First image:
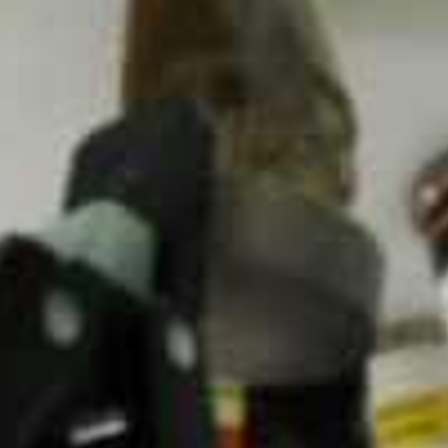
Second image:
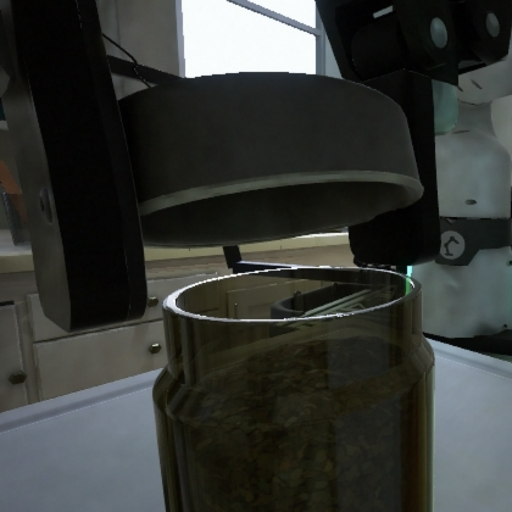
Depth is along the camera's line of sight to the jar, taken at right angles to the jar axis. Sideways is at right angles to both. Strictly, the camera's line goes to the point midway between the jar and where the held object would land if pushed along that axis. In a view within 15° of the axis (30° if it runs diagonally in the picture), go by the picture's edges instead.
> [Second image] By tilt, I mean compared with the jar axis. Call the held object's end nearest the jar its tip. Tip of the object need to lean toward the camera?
No
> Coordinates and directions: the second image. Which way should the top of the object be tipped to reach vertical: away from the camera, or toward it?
toward
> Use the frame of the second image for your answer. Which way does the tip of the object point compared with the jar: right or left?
Right
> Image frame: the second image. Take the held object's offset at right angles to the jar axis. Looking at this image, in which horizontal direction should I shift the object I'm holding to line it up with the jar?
To the right.
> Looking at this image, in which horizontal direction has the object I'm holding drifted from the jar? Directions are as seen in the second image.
To the left.
